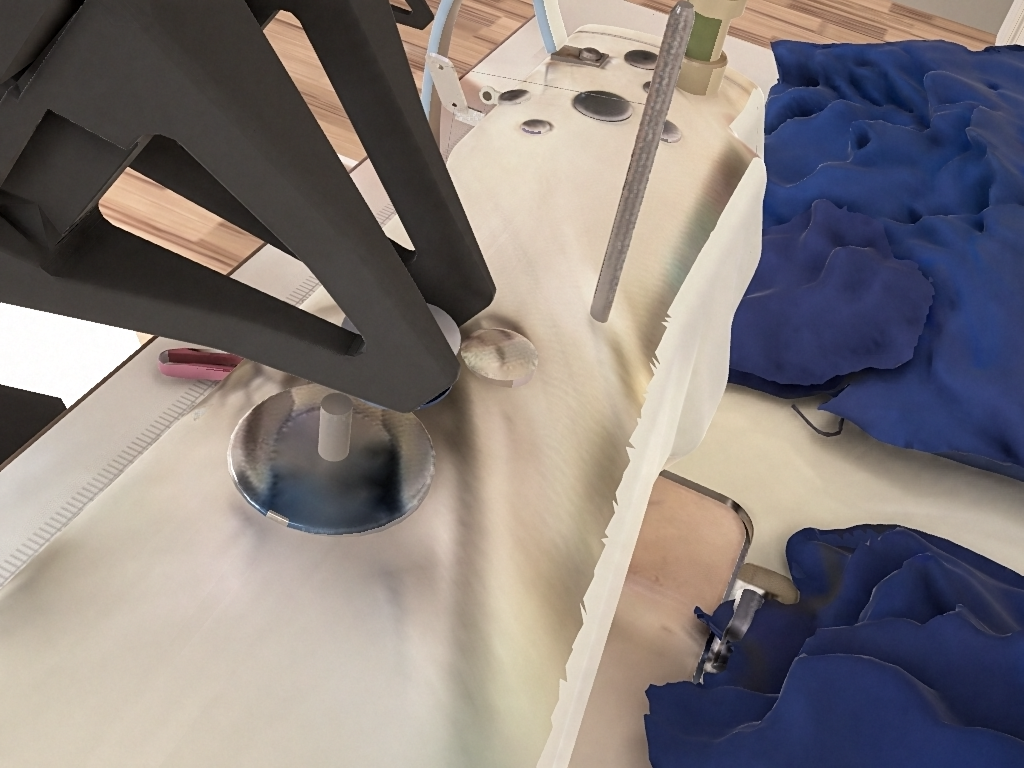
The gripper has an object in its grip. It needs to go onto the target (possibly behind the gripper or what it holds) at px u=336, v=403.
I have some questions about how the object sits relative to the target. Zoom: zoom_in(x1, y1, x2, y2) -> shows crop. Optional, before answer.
zoom_in(300, 250, 510, 460)
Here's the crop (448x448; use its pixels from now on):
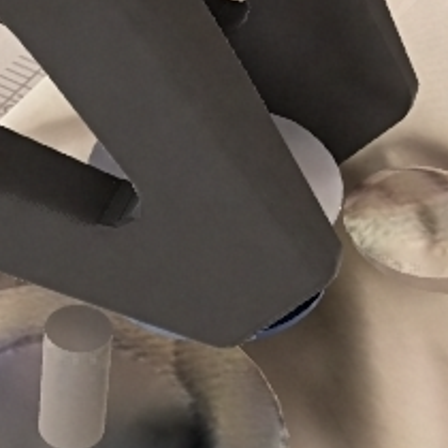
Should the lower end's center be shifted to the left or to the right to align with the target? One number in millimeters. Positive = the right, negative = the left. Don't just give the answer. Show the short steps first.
Lower end at (207, 255), target at (78, 328)
Gap along the axis ≈ 3.4 mm
Pushed straight on, it lands at (203, 284)
Its miss has a component of 120.0 px to the right
Scale that way ≈ 11.99 px/mm
Offset = 120.0 / 11.99 = 10.0 mm
Final answer: -10.0
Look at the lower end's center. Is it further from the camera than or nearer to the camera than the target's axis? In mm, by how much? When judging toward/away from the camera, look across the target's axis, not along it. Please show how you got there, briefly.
Lower end at (207, 255), target at (78, 328)
Gap along the axis ≈ 3.4 mm
Pushed straight on, it lands at (203, 284)
Its miss has a component of 55.5 px further from the camera
Scale that way ≈ 8.27 px/mm
Offset = 55.5 / 8.27 = 6.7 mm
Final answer: Further, 6.7 mm
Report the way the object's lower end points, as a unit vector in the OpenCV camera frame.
[-0.16, 0.72, 0.67]
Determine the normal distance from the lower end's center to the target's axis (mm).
12.1 mm
